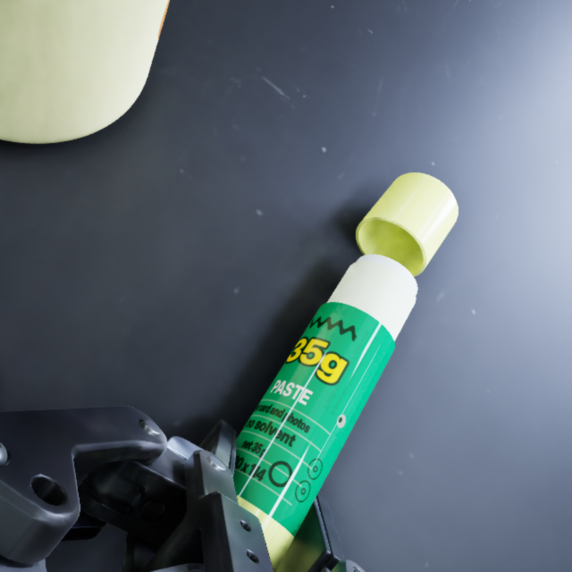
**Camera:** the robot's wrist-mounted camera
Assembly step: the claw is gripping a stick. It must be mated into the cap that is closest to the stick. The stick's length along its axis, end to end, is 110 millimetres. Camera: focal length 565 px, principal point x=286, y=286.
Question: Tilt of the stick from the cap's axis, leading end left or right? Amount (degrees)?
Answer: 5° left
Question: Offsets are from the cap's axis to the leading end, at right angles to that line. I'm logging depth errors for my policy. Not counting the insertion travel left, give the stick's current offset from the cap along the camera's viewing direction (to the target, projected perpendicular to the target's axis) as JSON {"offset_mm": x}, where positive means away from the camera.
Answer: {"offset_mm": -1.7}
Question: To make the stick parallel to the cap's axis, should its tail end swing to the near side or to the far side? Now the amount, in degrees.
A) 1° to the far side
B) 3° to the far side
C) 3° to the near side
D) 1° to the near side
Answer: C
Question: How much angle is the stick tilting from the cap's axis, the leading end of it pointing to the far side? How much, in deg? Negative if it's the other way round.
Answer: -3
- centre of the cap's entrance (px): x=389, y=248
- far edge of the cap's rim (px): x=377, y=266
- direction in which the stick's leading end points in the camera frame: [0.51, -0.74, 0.44]
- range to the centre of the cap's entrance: 22.0 cm
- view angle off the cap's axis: 52°
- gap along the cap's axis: 12.8 mm
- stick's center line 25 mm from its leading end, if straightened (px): x=352, y=324
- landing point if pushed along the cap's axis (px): x=402, y=254
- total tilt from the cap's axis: 6°
